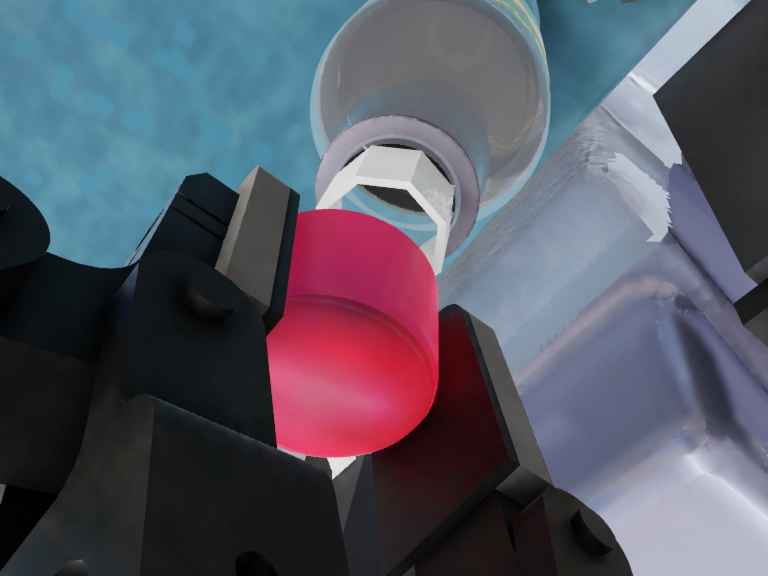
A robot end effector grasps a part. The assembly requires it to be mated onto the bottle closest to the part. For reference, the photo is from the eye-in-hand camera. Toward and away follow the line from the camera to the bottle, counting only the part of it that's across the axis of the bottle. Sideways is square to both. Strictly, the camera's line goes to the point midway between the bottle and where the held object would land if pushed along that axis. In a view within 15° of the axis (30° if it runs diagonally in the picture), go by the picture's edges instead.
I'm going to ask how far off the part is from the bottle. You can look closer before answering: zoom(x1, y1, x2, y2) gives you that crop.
zoom(100, 70, 530, 500)
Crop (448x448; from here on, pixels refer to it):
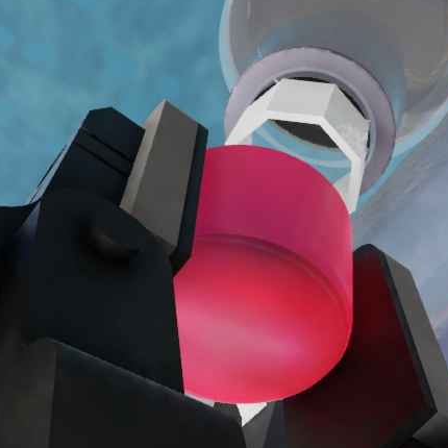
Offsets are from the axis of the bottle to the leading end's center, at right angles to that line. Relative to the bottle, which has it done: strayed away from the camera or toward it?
toward
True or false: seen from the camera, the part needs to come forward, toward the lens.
False
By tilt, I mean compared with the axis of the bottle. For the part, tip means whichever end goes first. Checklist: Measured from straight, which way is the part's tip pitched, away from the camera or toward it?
The tip is pitched 5° toward the camera.
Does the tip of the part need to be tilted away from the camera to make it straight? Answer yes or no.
yes
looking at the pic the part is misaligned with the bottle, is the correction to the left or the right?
to the right
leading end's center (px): (247, 235)
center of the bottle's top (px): (290, 177)
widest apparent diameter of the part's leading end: 211 px
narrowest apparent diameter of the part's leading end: 166 px
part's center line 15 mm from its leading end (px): (234, 306)
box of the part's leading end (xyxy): [142, 144, 352, 312]
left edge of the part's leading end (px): (145, 203)
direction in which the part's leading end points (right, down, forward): [0.06, -0.60, 0.80]
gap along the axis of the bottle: 23.3 mm
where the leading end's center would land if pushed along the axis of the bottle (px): (277, 166)
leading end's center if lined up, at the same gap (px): (262, 247)
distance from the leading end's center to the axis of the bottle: 2.8 mm
